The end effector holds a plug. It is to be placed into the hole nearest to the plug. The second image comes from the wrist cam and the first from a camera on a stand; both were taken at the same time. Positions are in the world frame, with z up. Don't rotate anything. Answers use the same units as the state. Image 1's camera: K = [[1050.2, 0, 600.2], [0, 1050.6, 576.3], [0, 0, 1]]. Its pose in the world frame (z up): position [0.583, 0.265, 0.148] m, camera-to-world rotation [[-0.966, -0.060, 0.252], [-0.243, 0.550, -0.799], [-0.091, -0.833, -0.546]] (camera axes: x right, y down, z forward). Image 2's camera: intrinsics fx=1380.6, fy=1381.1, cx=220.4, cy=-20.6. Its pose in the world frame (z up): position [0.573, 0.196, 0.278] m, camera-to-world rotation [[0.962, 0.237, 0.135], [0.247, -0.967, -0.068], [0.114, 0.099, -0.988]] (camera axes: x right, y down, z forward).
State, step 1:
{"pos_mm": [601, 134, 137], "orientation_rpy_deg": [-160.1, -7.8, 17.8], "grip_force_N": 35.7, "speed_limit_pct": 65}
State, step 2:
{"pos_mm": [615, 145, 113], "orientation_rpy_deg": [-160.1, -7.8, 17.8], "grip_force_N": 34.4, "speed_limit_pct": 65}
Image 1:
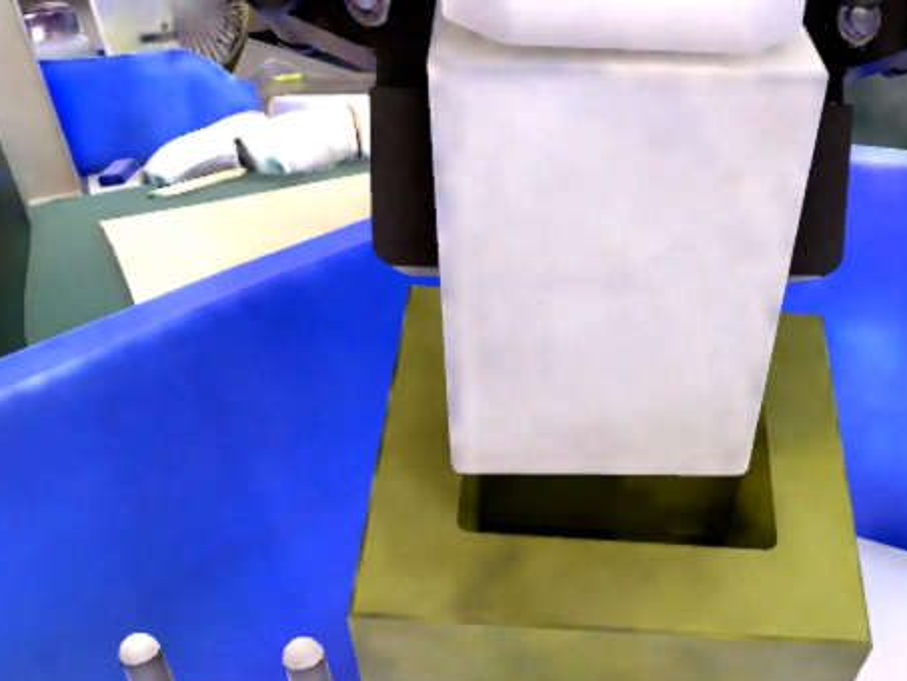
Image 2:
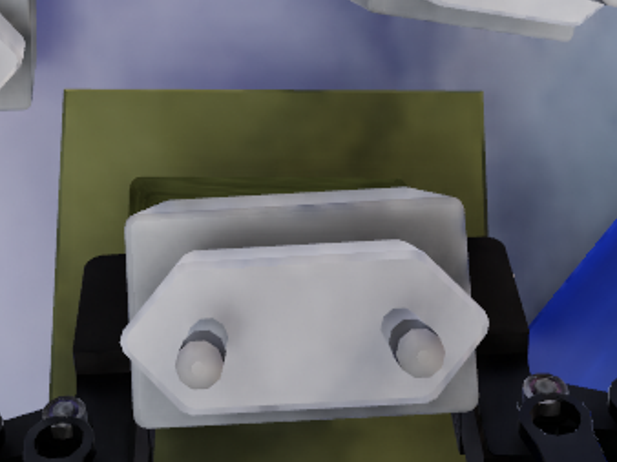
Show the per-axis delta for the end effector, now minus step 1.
[14, 11, -24]
